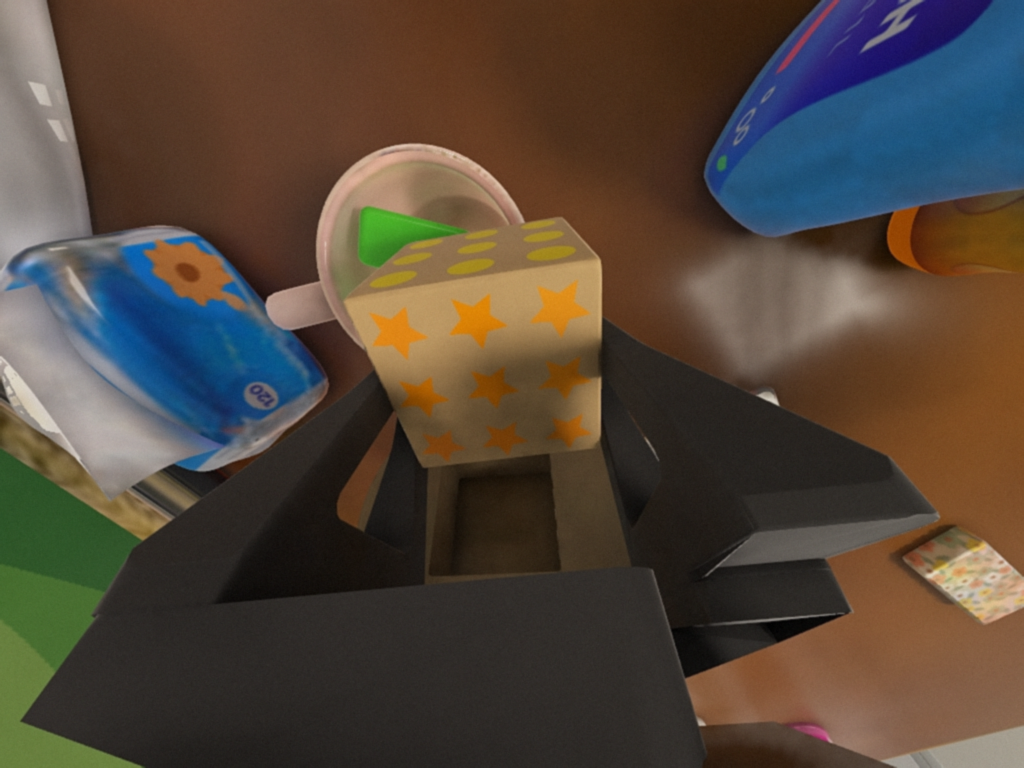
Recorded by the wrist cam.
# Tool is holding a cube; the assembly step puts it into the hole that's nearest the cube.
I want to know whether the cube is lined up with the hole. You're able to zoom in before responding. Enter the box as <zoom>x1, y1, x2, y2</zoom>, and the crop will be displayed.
<zoom>290, 150, 800, 660</zoom>
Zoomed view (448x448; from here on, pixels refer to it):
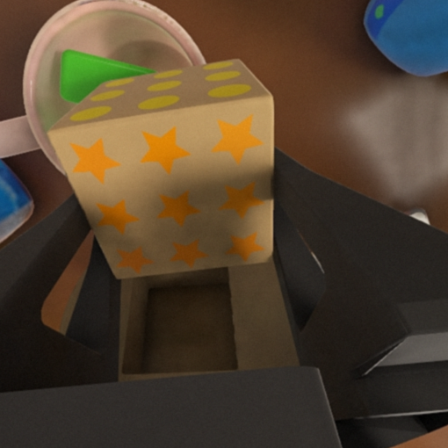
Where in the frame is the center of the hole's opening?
(179, 311)
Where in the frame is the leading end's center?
(192, 222)
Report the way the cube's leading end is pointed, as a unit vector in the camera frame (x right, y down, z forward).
[0.15, 0.80, 0.57]
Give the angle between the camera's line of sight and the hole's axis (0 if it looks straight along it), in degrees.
20 degrees
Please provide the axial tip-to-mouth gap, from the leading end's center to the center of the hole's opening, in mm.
54.3 mm
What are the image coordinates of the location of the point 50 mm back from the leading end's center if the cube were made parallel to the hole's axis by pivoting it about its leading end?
(169, 121)
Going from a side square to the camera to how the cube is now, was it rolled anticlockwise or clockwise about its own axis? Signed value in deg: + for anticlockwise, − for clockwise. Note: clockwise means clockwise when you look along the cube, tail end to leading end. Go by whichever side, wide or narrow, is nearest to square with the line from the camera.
-7
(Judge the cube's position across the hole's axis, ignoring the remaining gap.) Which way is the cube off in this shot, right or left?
It's off to the right.
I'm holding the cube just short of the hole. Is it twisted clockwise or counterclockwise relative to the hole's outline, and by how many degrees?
Counterclockwise, 2 degrees.
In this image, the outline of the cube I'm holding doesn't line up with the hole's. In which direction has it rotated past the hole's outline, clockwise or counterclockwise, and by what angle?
Counterclockwise, 2°.
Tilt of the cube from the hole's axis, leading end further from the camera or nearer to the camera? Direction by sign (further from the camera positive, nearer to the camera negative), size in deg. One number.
-16
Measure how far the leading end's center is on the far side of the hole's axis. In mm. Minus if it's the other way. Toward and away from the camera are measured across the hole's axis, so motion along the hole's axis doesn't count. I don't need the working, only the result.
+13.7
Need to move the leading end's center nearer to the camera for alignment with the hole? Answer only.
yes
